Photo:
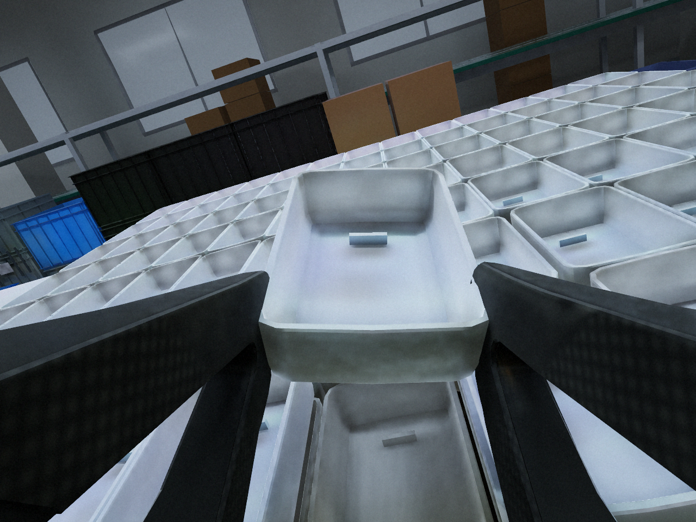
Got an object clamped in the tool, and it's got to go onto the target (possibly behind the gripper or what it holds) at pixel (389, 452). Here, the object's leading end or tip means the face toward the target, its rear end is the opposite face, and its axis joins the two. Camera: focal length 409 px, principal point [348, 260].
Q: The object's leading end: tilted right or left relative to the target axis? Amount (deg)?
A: 12° left
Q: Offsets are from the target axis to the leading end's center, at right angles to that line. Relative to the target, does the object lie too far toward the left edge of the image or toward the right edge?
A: It lies too far toward the right edge.
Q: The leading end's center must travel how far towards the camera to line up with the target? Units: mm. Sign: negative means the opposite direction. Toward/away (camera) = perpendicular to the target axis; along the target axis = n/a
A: 11.8
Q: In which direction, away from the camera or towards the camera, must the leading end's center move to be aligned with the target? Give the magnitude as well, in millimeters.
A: 11.8 mm towards
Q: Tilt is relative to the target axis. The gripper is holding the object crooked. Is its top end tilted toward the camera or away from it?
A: toward
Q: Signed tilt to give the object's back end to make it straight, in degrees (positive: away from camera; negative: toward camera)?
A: +16°
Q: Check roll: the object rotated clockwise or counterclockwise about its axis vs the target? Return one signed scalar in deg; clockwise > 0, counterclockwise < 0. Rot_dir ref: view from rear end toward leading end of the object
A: 1
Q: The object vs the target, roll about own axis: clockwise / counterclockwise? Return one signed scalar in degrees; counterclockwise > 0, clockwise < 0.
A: -1
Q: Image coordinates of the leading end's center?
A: [369, 290]
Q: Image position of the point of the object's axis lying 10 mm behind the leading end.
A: [369, 255]
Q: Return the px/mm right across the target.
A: 4.1
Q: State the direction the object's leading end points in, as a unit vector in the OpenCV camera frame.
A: [0.03, 0.80, 0.60]
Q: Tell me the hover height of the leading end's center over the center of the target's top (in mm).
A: 37.7
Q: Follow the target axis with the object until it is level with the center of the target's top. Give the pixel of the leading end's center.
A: [407, 408]
